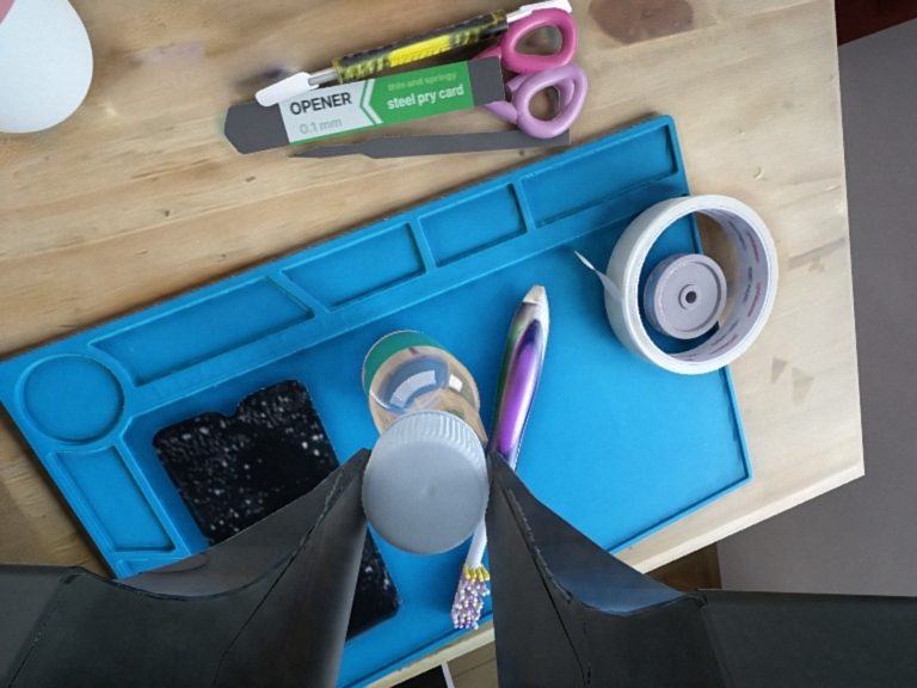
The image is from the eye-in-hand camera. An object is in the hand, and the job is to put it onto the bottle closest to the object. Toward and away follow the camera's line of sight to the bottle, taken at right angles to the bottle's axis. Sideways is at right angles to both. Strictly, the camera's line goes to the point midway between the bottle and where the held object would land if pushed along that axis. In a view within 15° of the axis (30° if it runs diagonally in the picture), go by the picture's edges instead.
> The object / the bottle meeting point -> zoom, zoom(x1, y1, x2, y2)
zoom(290, 360, 530, 600)
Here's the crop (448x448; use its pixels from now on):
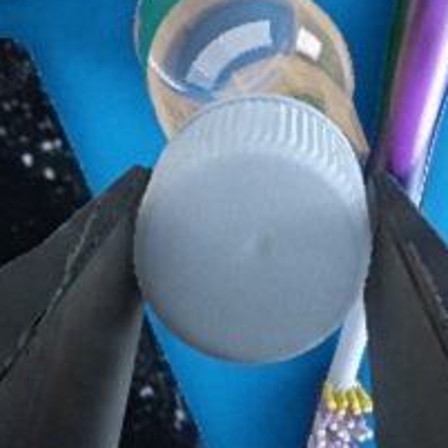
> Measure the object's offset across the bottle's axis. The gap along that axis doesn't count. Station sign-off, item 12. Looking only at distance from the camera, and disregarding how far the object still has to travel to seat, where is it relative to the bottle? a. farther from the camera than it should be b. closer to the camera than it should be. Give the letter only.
b
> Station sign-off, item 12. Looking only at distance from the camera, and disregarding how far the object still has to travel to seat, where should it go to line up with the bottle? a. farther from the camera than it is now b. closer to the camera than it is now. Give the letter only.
a
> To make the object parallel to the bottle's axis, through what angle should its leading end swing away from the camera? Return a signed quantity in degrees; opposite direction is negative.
-11
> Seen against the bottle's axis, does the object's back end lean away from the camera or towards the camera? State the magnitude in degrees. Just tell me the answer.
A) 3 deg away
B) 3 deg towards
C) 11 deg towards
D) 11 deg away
C
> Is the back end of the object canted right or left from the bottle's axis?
Left
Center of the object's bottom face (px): (258, 194)
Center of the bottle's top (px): (299, 154)
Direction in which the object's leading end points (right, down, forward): [-0.02, -0.11, 0.99]
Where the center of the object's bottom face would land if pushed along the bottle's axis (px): (227, 131)
